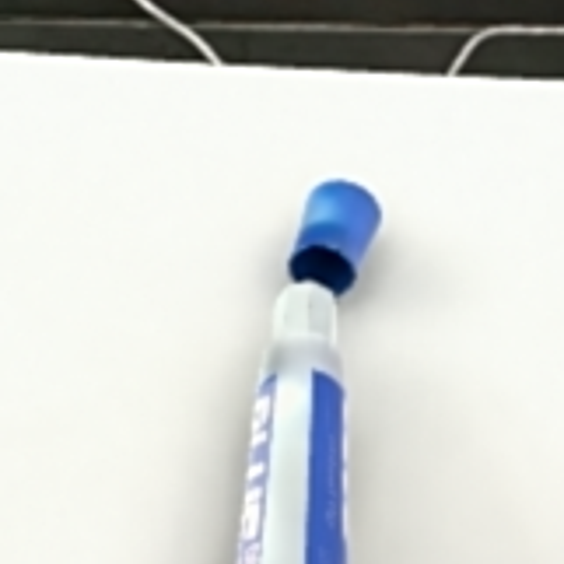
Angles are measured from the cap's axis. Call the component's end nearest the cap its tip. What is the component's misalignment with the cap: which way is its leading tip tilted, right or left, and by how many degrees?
Left, 10 degrees
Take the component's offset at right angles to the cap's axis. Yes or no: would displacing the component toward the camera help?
No
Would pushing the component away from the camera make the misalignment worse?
No
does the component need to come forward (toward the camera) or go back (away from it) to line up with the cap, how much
back, 4 mm
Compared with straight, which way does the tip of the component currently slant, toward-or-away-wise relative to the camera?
Away from the camera
